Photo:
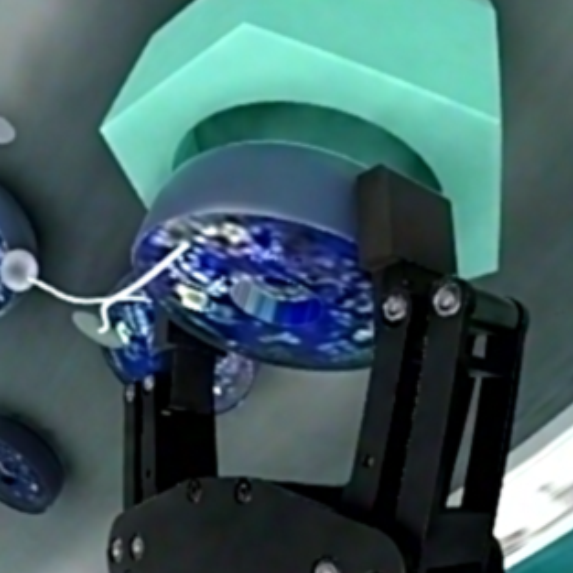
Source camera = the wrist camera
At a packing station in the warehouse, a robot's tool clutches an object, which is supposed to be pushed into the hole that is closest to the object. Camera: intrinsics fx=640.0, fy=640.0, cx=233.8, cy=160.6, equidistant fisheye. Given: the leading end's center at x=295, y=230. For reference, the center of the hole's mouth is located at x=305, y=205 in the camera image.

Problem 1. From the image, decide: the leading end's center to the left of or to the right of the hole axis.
Left
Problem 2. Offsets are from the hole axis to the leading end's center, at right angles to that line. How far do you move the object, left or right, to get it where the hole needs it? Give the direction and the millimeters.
1 mm right
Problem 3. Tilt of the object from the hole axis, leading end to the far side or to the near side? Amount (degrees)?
0.7 degrees to the far side
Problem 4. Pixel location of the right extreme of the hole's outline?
x=439, y=238
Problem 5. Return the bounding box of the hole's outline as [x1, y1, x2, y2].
[172, 100, 446, 280]
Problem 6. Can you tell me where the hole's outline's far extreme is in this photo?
x=287, y=273
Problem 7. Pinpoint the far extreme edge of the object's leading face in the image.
x=279, y=293
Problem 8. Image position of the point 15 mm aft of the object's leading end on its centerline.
x=281, y=285
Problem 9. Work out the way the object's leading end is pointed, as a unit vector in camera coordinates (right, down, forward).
[0.27, -0.73, 0.63]
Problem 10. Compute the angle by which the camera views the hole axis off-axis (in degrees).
53.4
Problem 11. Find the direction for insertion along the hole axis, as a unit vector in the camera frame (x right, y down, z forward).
[0.26, -0.74, 0.62]
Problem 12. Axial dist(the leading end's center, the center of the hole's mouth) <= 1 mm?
No
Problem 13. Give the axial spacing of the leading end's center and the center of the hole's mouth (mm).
8
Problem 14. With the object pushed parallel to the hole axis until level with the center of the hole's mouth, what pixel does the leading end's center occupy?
x=302, y=204
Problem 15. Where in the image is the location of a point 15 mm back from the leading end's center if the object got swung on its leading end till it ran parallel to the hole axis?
x=281, y=285
